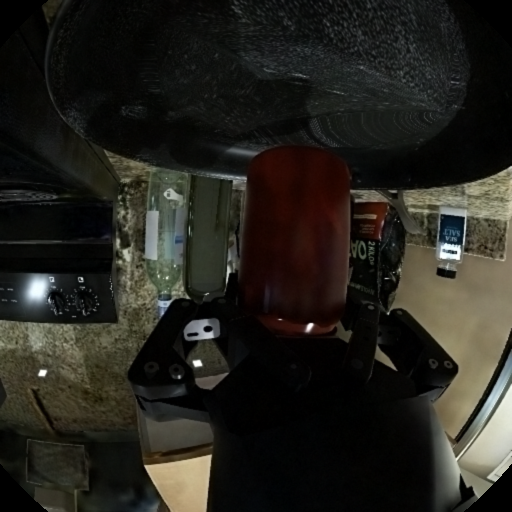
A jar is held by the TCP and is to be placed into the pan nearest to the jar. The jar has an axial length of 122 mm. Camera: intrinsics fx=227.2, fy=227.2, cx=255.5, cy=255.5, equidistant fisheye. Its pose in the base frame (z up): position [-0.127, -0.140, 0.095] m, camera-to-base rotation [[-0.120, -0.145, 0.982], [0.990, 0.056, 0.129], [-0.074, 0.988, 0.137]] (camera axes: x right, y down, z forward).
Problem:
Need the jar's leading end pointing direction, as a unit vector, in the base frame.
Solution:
[0.18, 0.03, -0.98]

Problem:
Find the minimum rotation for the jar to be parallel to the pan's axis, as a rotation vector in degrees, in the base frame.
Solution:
[-2, 11, 0]

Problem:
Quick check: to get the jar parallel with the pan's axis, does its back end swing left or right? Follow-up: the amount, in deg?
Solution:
Left, 1.4°

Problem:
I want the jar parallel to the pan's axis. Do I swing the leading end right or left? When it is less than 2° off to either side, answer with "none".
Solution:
none

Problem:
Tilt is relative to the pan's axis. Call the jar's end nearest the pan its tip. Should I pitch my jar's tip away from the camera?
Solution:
No.

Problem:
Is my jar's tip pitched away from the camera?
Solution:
Yes.

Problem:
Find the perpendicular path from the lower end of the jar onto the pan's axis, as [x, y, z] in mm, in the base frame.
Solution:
[-20.9, -8.4, 0.0]

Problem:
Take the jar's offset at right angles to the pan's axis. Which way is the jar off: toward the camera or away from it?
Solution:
Away from the camera, 22.4 mm.

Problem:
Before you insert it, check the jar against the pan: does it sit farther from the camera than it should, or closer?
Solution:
Farther

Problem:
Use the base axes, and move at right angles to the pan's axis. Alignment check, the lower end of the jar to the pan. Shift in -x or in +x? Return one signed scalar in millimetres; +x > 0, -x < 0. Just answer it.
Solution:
-20.9

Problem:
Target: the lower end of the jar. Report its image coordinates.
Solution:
[298, 167]

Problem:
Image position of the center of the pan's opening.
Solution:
[296, 148]

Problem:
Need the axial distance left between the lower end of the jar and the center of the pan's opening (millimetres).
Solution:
6.8 mm

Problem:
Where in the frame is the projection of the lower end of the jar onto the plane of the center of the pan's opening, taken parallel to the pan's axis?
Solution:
[299, 159]

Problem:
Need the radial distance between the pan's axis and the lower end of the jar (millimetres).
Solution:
22.5 mm
